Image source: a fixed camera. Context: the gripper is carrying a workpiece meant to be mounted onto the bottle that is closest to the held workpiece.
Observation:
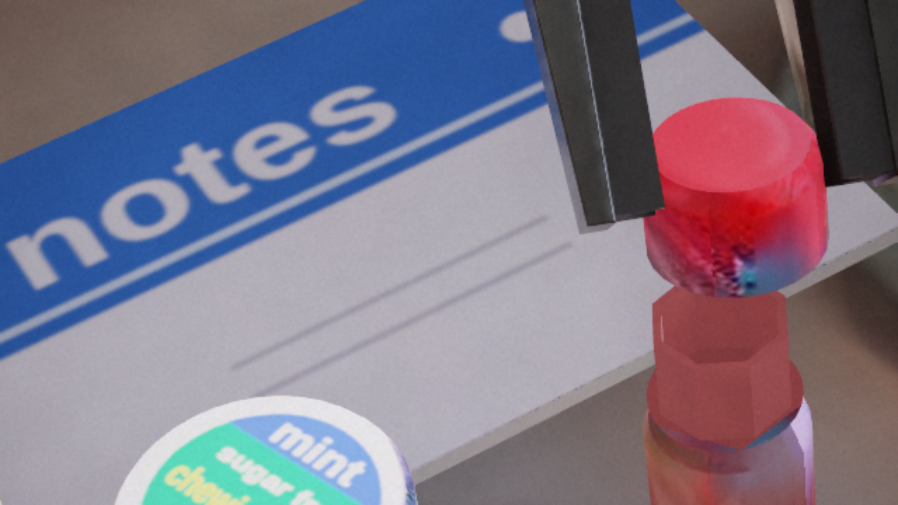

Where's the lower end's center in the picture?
[737, 242]
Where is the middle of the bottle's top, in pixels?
[719, 319]
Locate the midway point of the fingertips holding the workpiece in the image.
[746, 194]
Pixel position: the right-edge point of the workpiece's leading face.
[828, 235]
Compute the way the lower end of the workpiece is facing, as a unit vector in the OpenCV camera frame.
[0.12, 0.78, 0.61]
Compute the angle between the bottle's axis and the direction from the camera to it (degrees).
44
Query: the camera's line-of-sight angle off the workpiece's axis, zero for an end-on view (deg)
52
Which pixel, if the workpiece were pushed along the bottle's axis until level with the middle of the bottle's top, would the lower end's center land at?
[742, 333]
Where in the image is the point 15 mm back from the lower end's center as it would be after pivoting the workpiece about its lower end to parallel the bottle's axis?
[732, 174]
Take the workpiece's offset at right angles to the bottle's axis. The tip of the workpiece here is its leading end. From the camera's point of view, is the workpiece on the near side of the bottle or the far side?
The near side.
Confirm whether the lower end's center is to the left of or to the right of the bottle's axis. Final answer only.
right
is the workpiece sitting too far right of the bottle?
yes
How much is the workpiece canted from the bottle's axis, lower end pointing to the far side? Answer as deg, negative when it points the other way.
-7
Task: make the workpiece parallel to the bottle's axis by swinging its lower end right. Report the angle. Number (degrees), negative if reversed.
-1
